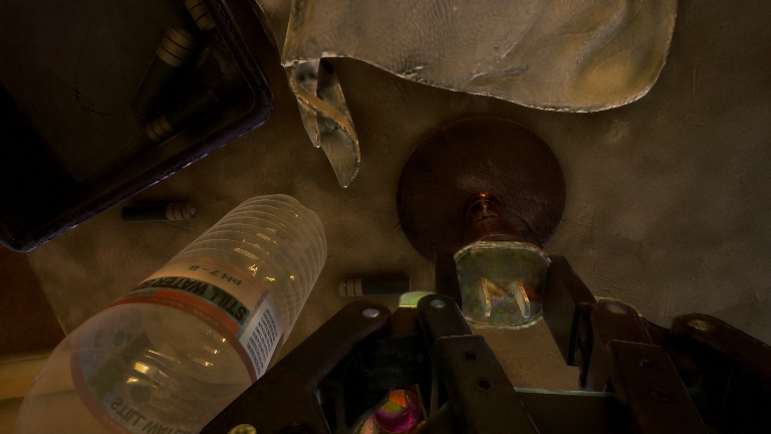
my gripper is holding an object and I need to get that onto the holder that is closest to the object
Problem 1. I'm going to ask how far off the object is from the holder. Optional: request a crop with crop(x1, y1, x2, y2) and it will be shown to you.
crop(430, 180, 620, 370)
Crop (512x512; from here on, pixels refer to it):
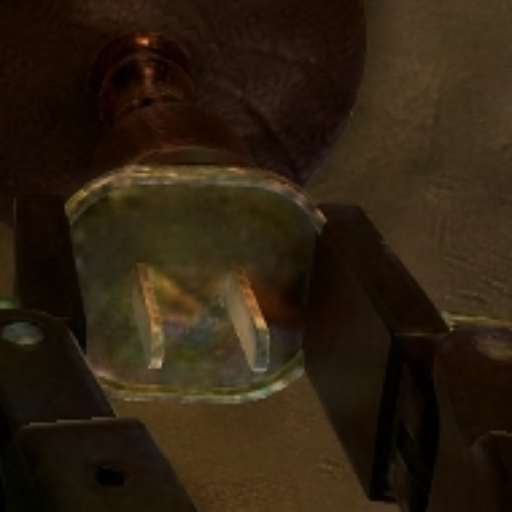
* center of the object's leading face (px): (184, 280)
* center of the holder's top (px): (190, 244)
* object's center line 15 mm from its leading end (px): (204, 338)
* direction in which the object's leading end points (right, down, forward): [0.07, -0.34, 0.94]
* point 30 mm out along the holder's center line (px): (225, 354)
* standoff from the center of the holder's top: 12.4 mm
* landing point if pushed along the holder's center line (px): (173, 239)
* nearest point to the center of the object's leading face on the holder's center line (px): (203, 285)

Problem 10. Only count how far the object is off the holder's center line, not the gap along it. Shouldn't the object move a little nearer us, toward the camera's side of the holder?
No

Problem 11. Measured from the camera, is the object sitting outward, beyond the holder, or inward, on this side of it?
Inward
